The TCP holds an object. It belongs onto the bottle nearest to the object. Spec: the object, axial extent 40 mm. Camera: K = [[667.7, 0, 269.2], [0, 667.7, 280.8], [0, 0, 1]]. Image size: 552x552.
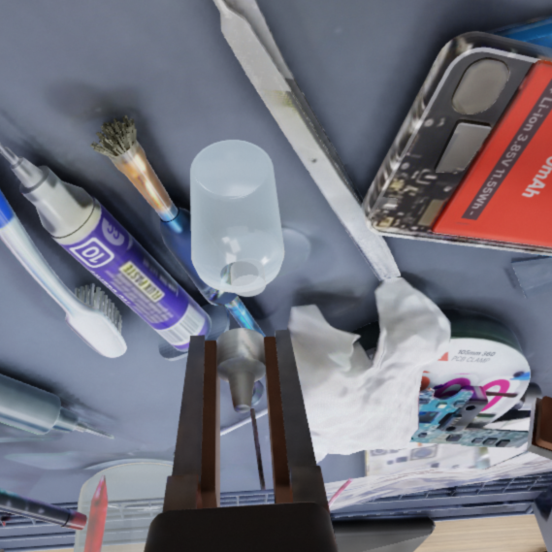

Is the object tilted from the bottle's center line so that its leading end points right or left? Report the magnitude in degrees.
3° right
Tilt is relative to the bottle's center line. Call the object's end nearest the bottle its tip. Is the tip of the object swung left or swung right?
It's swung right.
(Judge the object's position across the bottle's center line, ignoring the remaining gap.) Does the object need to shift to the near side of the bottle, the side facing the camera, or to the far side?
near
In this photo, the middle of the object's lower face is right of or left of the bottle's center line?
left
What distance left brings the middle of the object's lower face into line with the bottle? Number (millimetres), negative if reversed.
-3.5
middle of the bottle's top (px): [248, 286]
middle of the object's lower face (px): [241, 342]
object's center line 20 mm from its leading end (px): [242, 409]
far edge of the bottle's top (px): [249, 296]
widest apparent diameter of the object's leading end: 49 px
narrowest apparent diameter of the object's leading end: 28 px
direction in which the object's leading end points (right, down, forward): [-0.04, -0.76, 0.64]
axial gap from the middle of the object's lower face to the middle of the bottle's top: 17.7 mm
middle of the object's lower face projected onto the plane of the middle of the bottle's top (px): [236, 290]
